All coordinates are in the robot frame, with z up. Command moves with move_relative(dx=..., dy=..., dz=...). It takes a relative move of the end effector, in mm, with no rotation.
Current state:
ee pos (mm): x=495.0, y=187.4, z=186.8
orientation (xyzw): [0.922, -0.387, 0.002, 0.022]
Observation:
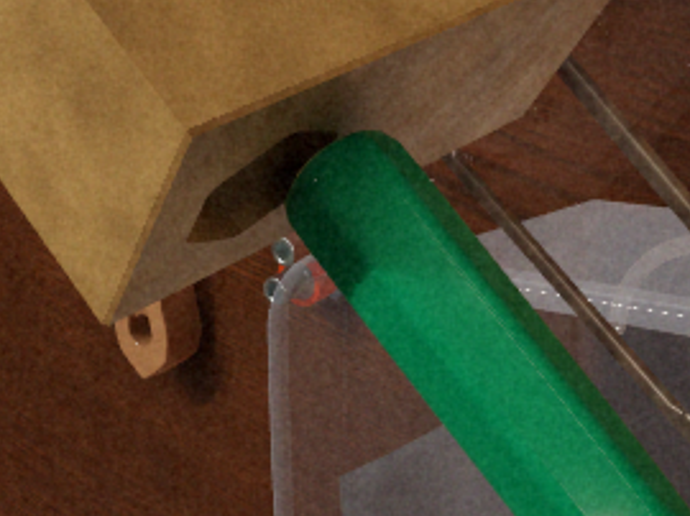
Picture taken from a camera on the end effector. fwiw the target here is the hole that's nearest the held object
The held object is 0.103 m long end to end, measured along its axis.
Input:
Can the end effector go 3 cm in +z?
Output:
move_relative(dx=0.0, dy=0.0, dz=30.0)
